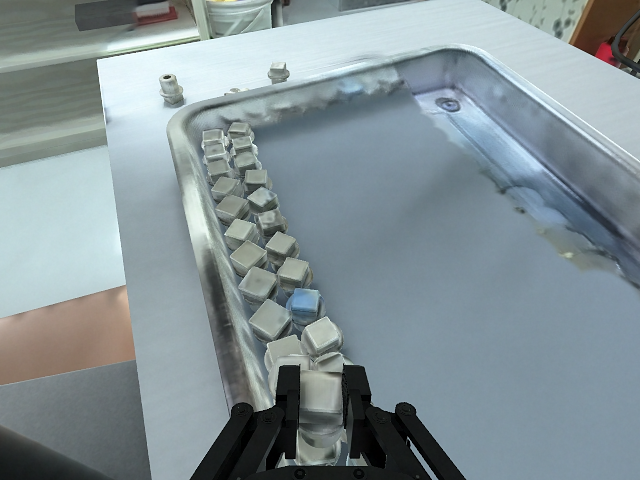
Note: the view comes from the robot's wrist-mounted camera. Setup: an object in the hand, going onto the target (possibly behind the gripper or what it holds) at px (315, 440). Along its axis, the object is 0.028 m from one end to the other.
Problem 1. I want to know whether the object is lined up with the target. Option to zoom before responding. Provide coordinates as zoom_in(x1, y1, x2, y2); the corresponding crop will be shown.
zoom_in(260, 340, 400, 480)
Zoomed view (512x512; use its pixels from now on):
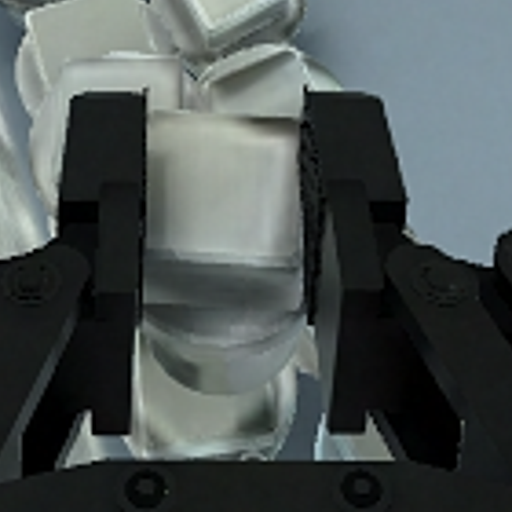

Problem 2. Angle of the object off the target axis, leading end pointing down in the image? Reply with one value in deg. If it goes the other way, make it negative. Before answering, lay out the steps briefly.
Leading end at (223, 321)
20 mm back along its center line: (221, 225)
If it were straight, that would be at (222, 269)
The difference has a component of 46.4 px up in the image
At about 9.03 px/mm, that's 46.4 / 9.03 = 5.1 mm
Its rear end leans asin(5.1 / 20) = 15° that way, so its leading end points down in the image
Answer: 15

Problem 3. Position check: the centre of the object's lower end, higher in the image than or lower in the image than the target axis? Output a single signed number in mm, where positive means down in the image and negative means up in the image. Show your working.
Leading end at (223, 321), target at (203, 366)
Gap along the axis ≈ 28.3 mm
Pushed straight on, it lands at (224, 381)
Its miss has a component of 14.7 px down in the image
Scale that way ≈ 7.85 px/mm
Offset = 14.7 / 7.85 = 1.9 mm
Answer: 1.9
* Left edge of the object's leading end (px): (144, 322)
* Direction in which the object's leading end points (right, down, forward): [0.01, 0.83, 0.56]
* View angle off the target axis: 14°
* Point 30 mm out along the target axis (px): (199, 301)
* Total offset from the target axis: 3.4 mm
